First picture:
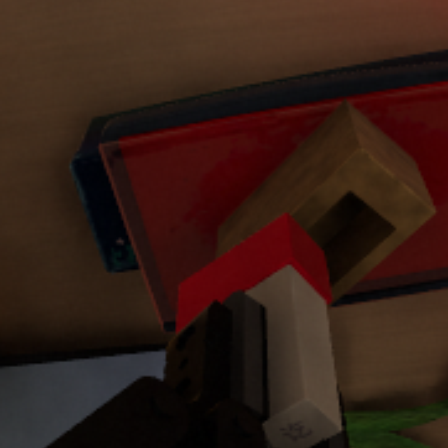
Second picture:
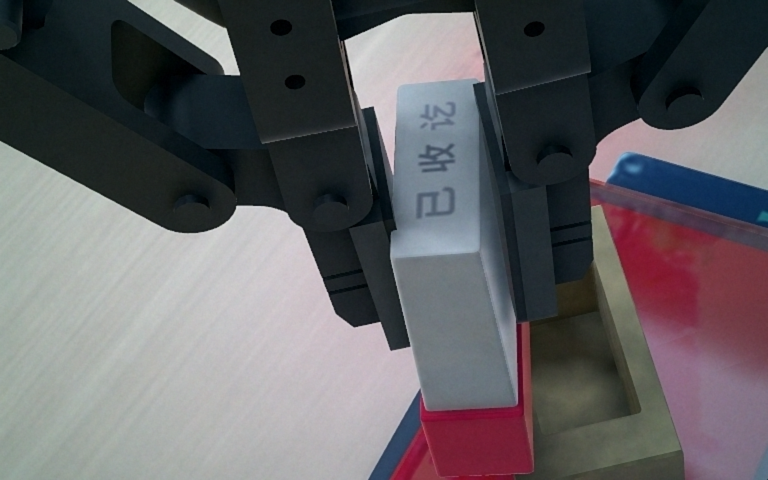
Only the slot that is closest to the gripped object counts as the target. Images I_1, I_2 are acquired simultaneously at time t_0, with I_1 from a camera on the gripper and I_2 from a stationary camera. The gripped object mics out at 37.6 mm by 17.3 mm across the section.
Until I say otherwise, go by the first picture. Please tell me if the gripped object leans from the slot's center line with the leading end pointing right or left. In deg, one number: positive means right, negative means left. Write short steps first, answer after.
Leading end at (250, 268)
10 mm back along its center line: (251, 290)
If it were straight, that would be at (251, 290)
The difference has a component of 0.4 px right
At about 3.81 px/mm, that's 0.4 / 3.81 = 0.1 mm
Its rear end leans asin(0.1 / 10) = 1° that way, so its leading end points left
=> -1

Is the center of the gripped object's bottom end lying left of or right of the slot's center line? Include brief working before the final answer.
Leading end at (250, 268), slot at (325, 254)
Gap along the axis ≈ 10.0 mm
Pushed straight in, it lands at (250, 248)
Its miss has a component of 73.8 px left
Scale that way ≈ 3.51 px/mm
Offset = 73.8 / 3.51 = 21.0 mm
=> Left

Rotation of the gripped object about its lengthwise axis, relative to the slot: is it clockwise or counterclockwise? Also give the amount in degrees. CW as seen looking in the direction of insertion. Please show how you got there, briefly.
Across its leading end, its midline runs from (198, 302) to (306, 231)
Matched to the slot, that would run from (207, 309) to (297, 223)
So it's rolled about 11° clockwise
=> 11° clockwise

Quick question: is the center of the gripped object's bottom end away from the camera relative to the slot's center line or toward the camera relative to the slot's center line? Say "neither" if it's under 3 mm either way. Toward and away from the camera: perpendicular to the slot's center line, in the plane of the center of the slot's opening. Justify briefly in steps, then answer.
The first picture: leading end at (250, 268), slot at (325, 254)
The second picture: leading end at (484, 385), slot at (567, 338)
Let g be the gap along the axis, d the offset away from the first picture's camera, and s the offset to the right in the first picture
s ≈ -21.0 mm
In the first picture it looks 0.4 mm out along the axis: 0.57 g + 0.82 d + 0.07 s = 0.4
In the second picture it looks -6.2 mm out along the axis: 0.54 g - 0.51 d + 0.66 s = -6.2
Solving: g = 9.9 mm, d = -4.6 mm
=> Toward

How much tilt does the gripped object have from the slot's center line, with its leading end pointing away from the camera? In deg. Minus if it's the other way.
-1

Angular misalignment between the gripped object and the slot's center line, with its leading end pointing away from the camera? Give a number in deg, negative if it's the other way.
-1
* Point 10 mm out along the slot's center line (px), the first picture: (328, 274)
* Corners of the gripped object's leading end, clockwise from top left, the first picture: (178, 283), (287, 210), (325, 252), (218, 320)
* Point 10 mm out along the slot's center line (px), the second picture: (563, 310)
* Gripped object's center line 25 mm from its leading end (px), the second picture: (468, 310)
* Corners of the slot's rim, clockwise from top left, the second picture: (500, 271), (591, 249), (642, 412), (542, 435)
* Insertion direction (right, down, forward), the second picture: [0.19, 0.60, 0.78]
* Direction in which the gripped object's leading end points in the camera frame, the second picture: [0.17, 0.60, 0.78]
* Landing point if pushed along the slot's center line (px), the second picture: (491, 411)

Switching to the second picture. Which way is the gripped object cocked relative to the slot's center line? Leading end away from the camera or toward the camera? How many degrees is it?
0°

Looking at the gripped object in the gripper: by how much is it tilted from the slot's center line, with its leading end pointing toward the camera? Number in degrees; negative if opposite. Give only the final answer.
0
